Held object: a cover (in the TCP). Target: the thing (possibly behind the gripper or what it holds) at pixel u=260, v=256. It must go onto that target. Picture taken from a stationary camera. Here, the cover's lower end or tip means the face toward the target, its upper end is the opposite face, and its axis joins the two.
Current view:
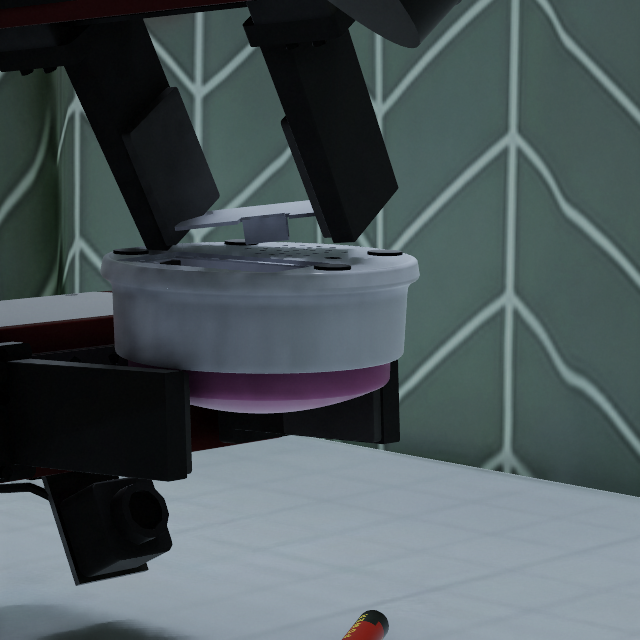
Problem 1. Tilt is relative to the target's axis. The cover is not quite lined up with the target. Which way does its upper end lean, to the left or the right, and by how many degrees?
To the left, 8°
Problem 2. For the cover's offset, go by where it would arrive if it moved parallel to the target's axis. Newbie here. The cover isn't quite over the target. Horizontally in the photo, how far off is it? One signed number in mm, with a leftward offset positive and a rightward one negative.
-1.8 mm
